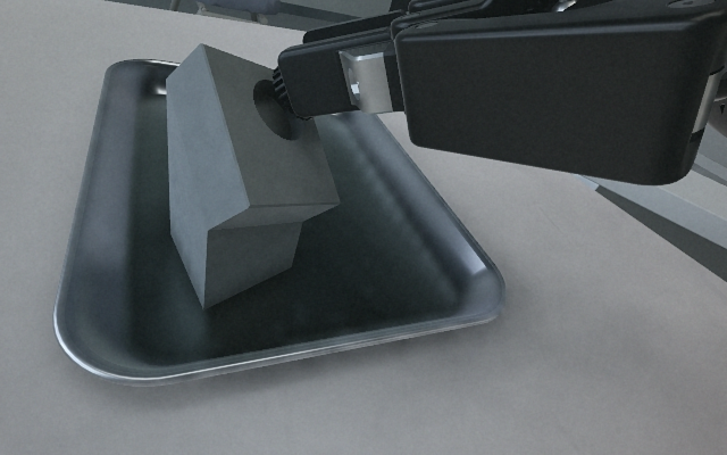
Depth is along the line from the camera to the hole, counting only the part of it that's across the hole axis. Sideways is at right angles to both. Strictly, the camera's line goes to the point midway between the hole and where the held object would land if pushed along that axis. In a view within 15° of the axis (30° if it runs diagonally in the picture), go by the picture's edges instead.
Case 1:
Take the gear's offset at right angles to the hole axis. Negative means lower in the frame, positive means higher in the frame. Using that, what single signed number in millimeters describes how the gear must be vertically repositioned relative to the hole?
-1.7 mm
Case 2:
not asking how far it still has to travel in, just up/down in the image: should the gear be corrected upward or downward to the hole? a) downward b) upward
a
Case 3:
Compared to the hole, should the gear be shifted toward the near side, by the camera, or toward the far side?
Toward the near side, 9.0 mm.
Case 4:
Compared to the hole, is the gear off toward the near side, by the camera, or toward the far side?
Toward the far side, 9.0 mm.
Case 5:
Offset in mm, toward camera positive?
-9.0 mm
